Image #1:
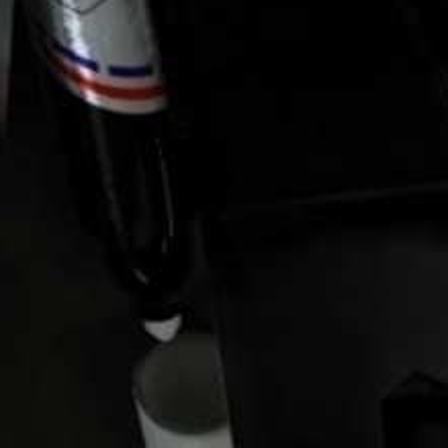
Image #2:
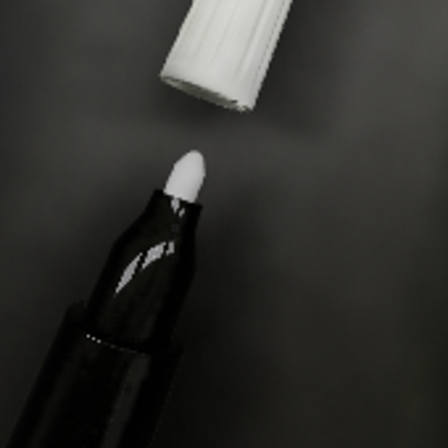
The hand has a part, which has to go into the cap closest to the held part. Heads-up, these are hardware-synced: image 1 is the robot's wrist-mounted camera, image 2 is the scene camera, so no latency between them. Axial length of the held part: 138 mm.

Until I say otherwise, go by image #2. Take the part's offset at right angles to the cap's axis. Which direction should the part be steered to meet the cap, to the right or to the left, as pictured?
It should be steered to the left.

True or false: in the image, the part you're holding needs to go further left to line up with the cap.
True

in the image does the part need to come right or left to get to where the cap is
left

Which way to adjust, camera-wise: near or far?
Far.
